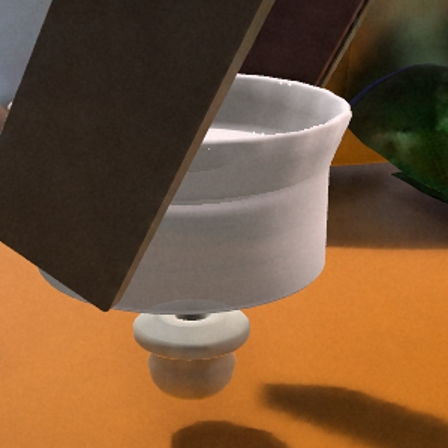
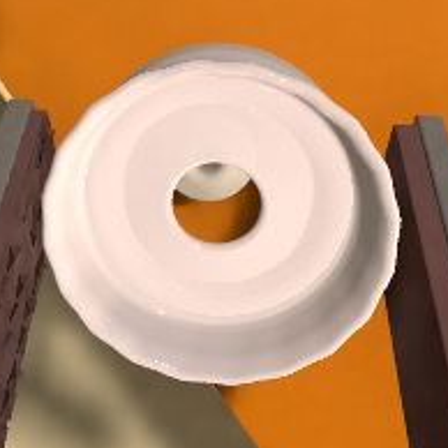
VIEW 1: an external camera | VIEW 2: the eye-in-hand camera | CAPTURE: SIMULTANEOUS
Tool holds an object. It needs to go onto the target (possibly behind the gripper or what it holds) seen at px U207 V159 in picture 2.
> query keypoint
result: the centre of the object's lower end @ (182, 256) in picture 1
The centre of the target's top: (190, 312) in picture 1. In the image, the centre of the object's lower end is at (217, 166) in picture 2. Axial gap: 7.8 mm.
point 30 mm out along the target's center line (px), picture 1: (189, 110)
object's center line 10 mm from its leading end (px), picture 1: (182, 191)
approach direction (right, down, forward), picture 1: [-0.02, 0.96, 0.28]
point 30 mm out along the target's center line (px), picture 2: (204, 241)
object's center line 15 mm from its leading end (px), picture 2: (215, 207)
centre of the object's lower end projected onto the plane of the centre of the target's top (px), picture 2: (217, 149)
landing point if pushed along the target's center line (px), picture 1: (183, 306)

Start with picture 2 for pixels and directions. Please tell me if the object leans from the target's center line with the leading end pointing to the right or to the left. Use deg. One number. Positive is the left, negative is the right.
-1

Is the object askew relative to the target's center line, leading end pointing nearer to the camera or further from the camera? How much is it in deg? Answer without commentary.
1° nearer

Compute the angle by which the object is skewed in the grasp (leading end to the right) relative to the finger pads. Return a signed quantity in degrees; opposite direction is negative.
0

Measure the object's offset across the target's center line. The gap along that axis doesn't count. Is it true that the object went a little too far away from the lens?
No
